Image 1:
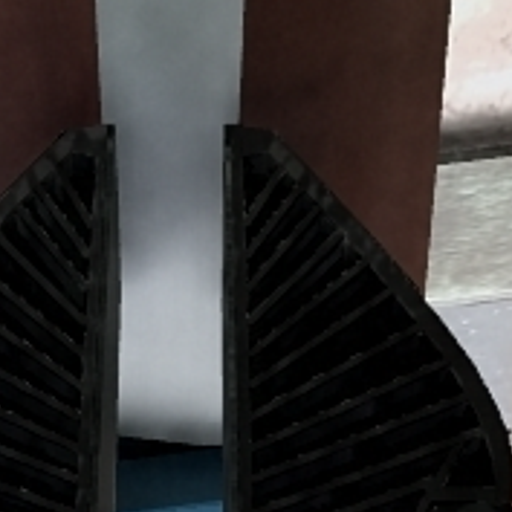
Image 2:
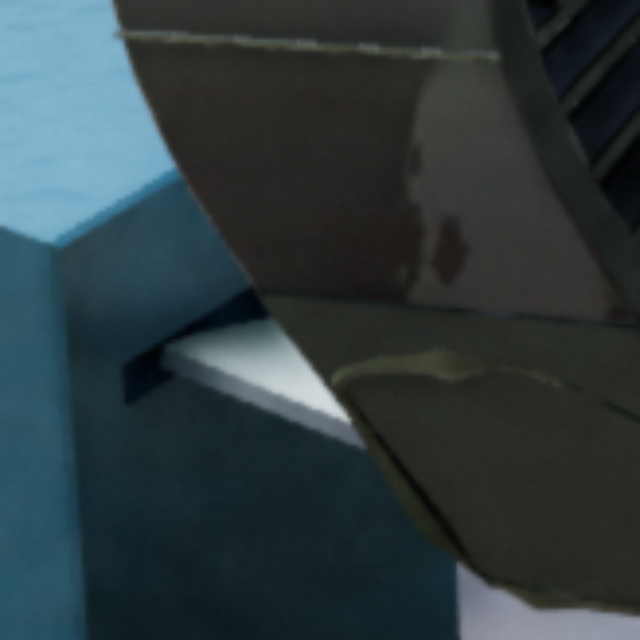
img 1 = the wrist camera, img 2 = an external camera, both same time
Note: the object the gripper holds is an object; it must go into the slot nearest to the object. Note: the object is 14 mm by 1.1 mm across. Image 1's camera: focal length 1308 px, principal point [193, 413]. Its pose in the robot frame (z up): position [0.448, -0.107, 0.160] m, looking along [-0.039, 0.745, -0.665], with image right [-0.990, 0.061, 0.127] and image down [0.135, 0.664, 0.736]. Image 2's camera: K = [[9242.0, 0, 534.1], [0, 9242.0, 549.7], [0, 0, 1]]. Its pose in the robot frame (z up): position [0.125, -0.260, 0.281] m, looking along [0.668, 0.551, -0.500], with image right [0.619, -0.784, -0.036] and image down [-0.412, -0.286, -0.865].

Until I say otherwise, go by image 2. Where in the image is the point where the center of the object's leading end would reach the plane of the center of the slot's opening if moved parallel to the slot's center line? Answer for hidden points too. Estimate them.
[217, 320]
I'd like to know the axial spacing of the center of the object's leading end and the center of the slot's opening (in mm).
2.0 mm
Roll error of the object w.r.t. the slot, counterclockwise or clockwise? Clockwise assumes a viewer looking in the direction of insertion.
clockwise
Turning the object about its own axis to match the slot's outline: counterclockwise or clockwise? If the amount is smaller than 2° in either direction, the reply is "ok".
counterclockwise
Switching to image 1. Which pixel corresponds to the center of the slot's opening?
[172, 446]
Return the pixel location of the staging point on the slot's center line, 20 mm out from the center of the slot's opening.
[160, 339]
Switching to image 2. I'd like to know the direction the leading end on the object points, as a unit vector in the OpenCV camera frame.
[-0.74, -0.30, 0.60]
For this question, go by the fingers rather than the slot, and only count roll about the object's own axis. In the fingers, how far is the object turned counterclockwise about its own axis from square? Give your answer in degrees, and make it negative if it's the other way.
-6
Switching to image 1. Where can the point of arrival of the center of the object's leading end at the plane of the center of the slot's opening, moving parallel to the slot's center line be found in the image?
[172, 449]
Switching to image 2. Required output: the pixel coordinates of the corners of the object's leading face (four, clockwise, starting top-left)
[155, 343], [338, 299], [336, 318], [153, 363]
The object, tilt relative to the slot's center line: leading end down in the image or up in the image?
up
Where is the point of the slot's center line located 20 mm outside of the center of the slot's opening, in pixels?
[515, 434]
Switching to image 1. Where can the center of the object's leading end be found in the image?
[171, 439]
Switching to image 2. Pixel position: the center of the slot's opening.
[218, 328]
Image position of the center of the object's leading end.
[246, 331]
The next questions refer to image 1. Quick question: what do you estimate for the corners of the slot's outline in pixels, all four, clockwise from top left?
[113, 447], [228, 431], [231, 445], [115, 461]
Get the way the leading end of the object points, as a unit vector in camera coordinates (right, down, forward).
[-0.01, 0.66, 0.75]
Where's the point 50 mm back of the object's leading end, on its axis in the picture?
[170, 123]
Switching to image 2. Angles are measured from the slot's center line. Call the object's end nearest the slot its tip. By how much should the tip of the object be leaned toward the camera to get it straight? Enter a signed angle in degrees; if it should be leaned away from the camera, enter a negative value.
4°
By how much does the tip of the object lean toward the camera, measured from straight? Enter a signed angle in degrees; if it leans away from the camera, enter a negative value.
-4°
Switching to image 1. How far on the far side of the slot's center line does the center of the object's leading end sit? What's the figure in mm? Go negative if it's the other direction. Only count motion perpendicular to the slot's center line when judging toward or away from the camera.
-0.4
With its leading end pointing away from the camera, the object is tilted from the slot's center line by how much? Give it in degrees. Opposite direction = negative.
1
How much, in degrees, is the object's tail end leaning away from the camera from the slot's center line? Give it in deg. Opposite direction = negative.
-1
